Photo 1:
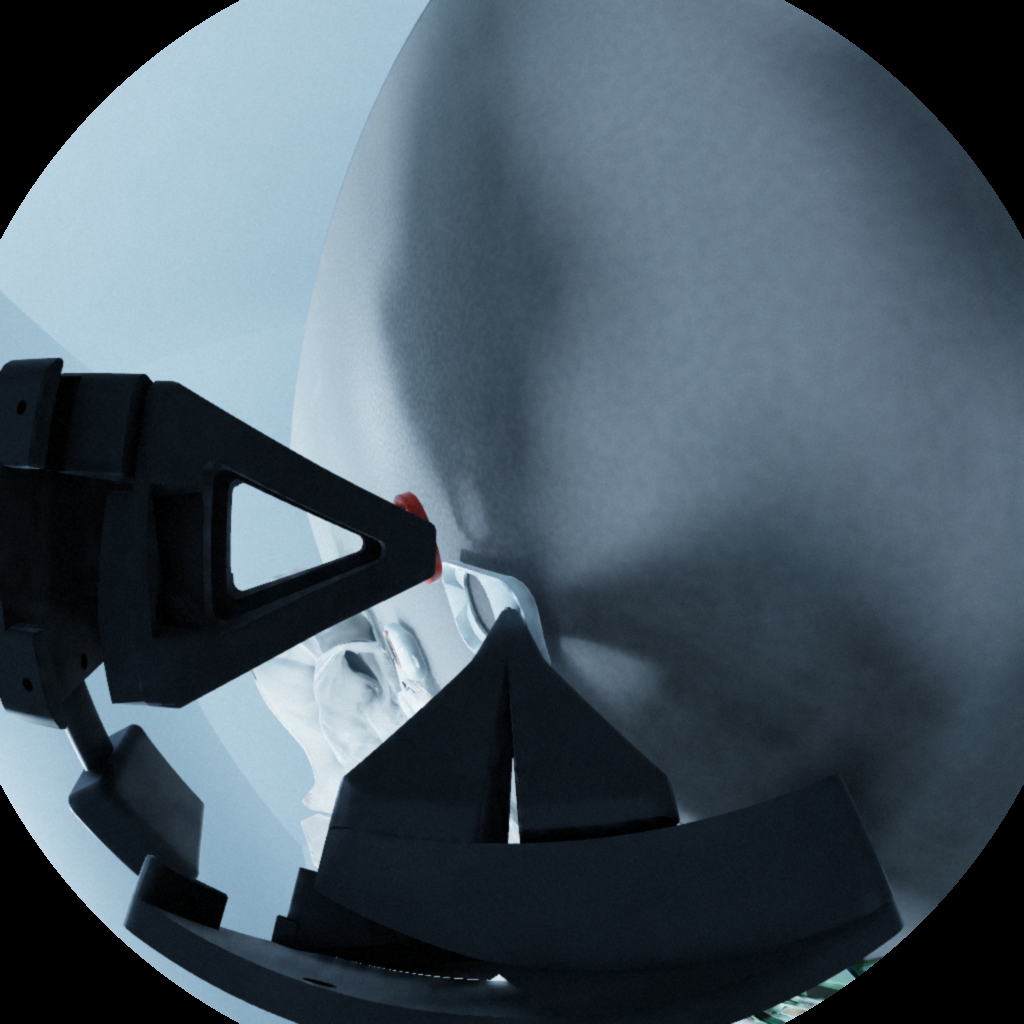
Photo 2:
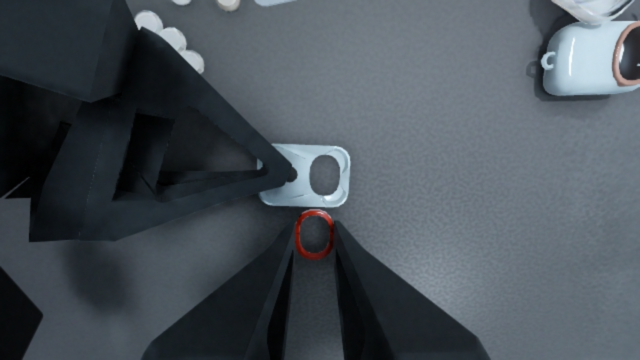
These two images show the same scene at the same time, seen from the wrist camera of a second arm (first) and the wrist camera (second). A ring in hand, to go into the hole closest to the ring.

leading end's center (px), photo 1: [422, 536]
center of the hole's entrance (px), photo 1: [484, 621]
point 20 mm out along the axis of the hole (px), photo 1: [428, 647]
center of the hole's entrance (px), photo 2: [303, 176]
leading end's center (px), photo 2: [314, 233]
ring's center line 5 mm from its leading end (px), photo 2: [314, 237]
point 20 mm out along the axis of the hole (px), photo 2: [302, 182]
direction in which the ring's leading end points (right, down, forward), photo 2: [-0.04, -0.15, 0.99]
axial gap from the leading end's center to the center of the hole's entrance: 9 mm
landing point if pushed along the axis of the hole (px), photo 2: [314, 227]
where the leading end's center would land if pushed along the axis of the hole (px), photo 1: [448, 527]
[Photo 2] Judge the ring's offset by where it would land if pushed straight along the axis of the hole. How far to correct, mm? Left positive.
7 mm
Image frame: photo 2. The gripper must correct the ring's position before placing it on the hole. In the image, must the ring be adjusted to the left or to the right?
To the left
